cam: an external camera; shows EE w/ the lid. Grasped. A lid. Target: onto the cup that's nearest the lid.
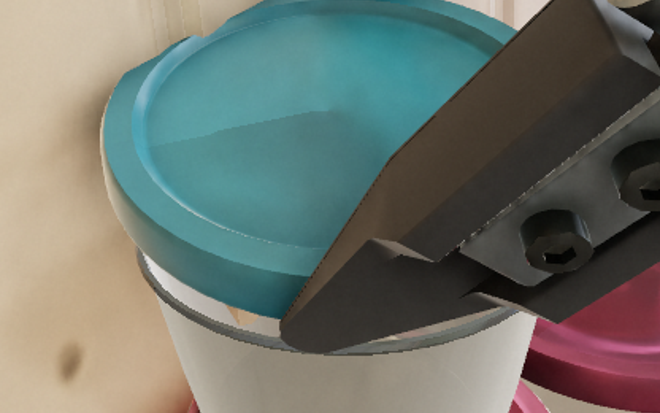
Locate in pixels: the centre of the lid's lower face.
(327, 139)
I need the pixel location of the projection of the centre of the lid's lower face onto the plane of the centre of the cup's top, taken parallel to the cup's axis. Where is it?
(332, 216)
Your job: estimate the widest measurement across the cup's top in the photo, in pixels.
432
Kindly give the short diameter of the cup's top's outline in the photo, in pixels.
216
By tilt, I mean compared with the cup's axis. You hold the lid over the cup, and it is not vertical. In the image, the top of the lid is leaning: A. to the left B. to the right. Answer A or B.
B
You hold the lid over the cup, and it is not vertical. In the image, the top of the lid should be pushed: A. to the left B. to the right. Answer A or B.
A
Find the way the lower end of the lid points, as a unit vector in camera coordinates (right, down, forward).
[0.14, 0.75, 0.64]
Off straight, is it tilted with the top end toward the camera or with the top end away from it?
Top toward
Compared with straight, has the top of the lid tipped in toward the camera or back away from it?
It has tipped 15.9 degrees in toward the camera.
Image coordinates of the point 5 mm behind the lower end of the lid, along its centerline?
(328, 117)
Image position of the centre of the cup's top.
(334, 215)
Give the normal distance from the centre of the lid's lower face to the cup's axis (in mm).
1
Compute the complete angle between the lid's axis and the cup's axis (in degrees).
16.2
